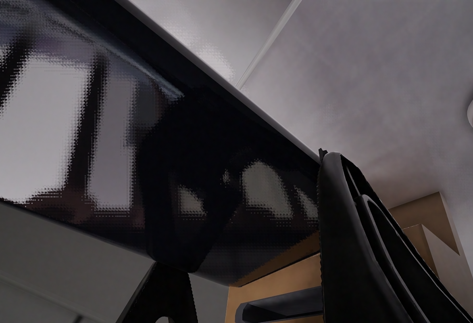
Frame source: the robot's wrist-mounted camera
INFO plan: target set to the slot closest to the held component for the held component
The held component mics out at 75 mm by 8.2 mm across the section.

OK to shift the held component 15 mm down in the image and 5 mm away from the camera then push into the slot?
No. Twist the held component 6 degrees clockwise, as seen from its tail end. Then make that move, and slide it straight in.
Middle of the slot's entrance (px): (303, 303)
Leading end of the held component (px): (297, 256)
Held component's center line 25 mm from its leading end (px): (249, 232)
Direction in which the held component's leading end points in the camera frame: [0.72, 0.49, 0.50]
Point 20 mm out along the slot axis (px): (268, 290)
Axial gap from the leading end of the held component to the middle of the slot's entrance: 17 mm
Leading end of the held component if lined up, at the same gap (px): (275, 292)
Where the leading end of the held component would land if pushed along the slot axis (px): (324, 269)
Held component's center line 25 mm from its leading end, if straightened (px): (249, 233)
